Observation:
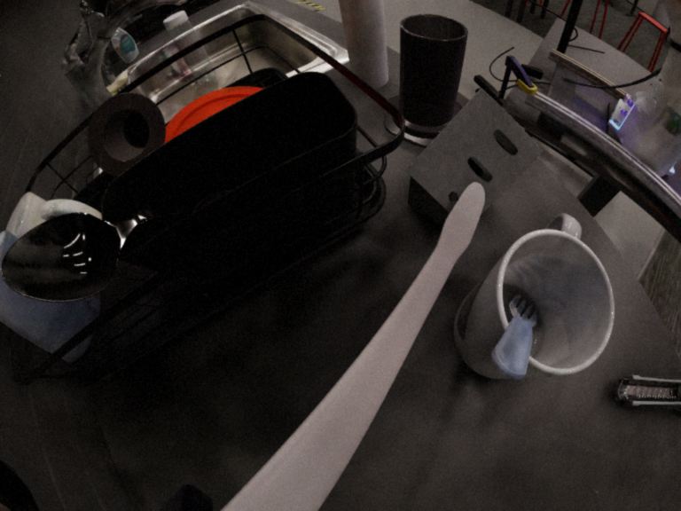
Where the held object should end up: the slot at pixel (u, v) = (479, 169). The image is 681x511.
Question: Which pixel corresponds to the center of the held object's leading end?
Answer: [480, 185]
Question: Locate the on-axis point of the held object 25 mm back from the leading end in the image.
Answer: [473, 200]
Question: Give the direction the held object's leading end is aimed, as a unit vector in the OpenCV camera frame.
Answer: [0.54, -0.51, 0.67]
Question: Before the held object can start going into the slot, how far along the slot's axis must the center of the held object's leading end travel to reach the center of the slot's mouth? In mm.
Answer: Unclear from nearly end-on: roughly 3 to 24 mm. A side view would settle it.
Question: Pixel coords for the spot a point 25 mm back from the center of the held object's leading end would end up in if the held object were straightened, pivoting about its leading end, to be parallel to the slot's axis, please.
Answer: [487, 191]
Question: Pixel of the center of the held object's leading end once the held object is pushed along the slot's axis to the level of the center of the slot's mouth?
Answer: [478, 184]
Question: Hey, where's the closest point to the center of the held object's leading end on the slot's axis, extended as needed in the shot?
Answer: [481, 170]
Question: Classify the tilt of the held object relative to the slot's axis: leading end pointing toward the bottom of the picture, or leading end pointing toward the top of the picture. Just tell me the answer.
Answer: up
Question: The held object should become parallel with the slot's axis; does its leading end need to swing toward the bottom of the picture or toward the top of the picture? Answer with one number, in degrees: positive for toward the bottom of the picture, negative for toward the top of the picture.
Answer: 14
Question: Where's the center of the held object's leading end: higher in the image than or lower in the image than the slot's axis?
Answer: lower
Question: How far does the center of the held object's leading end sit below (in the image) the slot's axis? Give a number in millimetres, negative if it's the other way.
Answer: 9
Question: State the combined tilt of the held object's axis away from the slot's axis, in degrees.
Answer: 21
